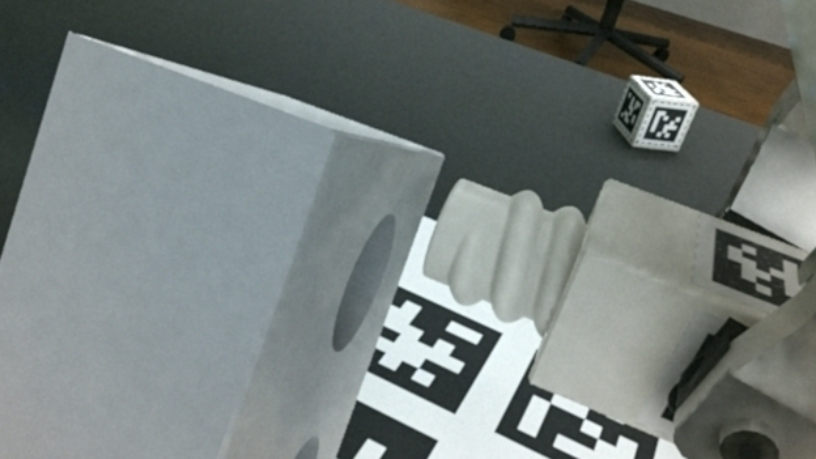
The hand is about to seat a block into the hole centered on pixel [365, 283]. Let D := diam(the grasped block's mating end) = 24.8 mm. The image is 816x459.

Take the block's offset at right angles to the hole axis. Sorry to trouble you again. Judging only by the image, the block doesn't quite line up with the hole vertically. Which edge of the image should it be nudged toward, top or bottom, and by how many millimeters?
Bottom, 14.8 mm
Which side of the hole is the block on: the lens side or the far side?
the far side
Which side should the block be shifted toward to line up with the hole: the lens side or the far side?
the lens side
